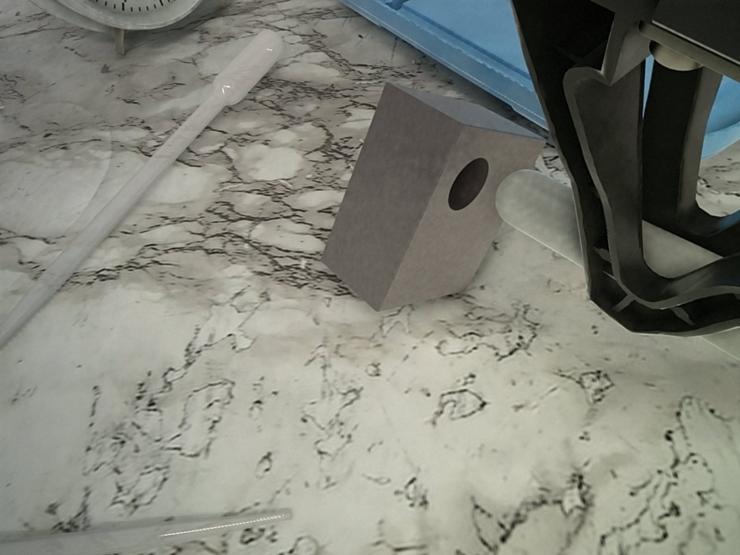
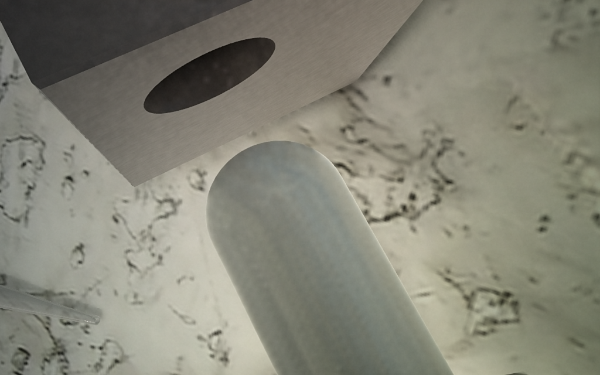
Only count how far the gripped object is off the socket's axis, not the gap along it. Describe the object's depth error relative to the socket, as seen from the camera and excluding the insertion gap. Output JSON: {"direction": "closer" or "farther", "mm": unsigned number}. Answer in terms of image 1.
{"direction": "closer", "mm": 1.9}
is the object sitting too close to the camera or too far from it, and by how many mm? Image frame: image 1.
too close to the camera, 1.9 mm
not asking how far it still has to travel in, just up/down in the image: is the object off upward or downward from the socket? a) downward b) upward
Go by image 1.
b
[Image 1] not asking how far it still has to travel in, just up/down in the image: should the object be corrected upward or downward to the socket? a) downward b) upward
a
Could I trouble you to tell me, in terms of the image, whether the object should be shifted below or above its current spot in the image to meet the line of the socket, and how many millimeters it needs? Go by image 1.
Below, 3.8 mm
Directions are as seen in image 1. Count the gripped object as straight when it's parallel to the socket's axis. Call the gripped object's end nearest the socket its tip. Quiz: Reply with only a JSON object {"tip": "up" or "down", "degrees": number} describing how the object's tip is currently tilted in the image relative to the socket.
{"tip": "down", "degrees": 3}
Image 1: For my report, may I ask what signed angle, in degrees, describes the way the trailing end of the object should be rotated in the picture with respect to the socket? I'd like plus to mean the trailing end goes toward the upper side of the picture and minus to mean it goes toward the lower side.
-3°
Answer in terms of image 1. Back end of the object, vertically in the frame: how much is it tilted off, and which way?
3°, up
